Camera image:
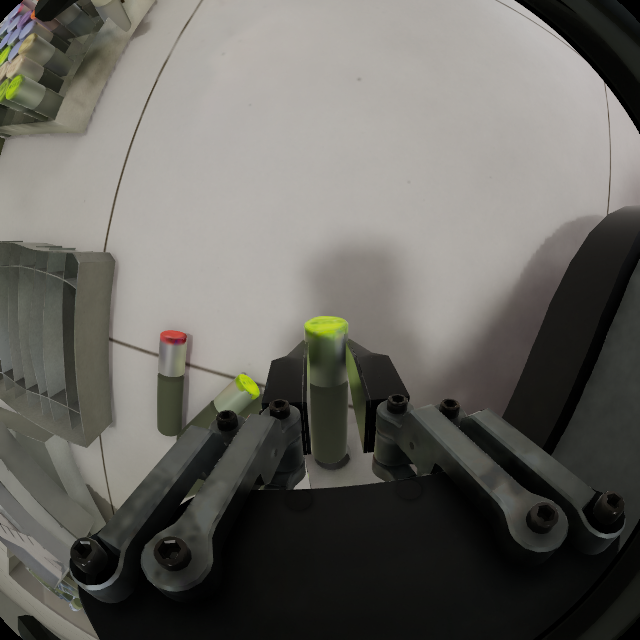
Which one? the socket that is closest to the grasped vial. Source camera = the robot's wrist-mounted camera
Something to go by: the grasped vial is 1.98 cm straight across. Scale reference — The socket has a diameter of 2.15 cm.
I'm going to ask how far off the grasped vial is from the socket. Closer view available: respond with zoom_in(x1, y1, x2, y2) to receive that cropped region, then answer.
zoom_in(250, 320, 430, 500)
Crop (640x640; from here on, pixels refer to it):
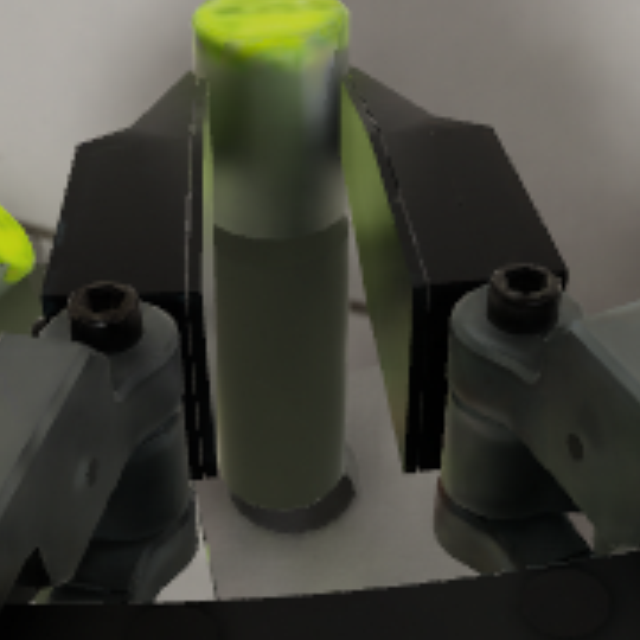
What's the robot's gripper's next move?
Swing the grasped vial's back end 17.0 degrees towards the camera, pivoting on its leading end. Shift the grasped vial 1.5 mm right and 1.3 mm away from the camera. Then slide it straight in.
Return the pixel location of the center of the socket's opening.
(292, 474)
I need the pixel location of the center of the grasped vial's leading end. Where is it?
(282, 470)
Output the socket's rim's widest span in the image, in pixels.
135
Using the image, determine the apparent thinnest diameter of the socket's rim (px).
115
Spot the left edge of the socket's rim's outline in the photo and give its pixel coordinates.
(224, 476)
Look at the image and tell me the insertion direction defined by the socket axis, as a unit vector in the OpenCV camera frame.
[0.04, 0.80, 0.60]
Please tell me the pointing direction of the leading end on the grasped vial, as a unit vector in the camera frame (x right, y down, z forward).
[0.03, 0.94, 0.34]
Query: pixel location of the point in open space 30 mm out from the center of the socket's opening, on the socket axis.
(289, 377)
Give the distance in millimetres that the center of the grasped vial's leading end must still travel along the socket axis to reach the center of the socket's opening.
3.9 mm
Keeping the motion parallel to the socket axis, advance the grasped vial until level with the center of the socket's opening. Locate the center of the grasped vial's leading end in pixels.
(282, 481)
